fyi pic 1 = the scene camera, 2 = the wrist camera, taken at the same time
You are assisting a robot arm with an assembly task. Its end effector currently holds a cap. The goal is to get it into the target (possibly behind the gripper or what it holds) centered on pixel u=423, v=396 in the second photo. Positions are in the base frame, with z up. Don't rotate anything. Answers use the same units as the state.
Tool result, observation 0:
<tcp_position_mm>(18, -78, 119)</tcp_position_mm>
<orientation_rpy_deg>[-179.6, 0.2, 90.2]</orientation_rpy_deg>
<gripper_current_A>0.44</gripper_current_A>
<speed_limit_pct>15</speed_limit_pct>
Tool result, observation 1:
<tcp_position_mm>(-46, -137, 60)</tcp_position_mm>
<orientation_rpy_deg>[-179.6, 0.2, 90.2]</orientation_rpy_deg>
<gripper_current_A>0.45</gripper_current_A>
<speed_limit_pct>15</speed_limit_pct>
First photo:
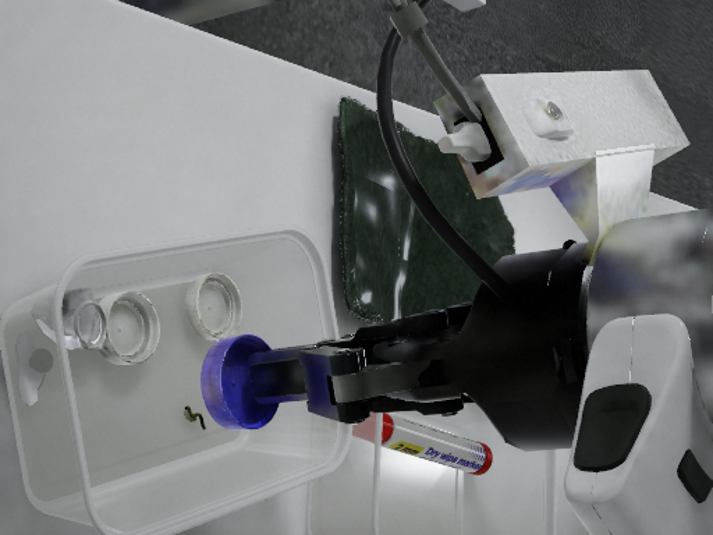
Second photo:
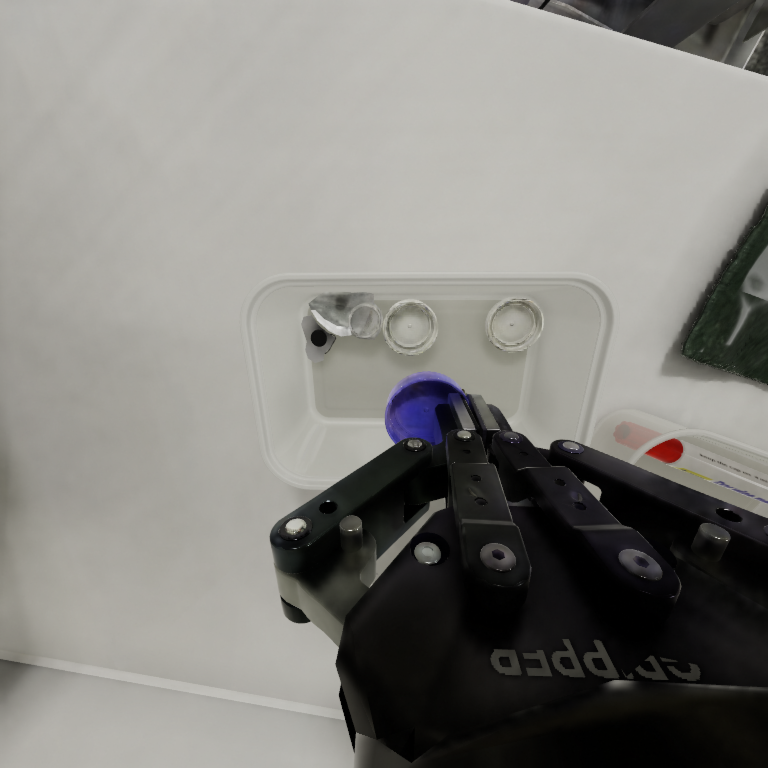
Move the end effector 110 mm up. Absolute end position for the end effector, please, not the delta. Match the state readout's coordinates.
(-46, -137, 170)
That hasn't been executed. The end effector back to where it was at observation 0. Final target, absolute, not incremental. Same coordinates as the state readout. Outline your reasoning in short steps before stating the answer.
Now at (-46, -137, 60)
Move by (64, 59, 59)
x: -46 + 64 = 18
y: -137 + 59 = -78
z: 60 + 59 = 119
Answer: (18, -78, 119)
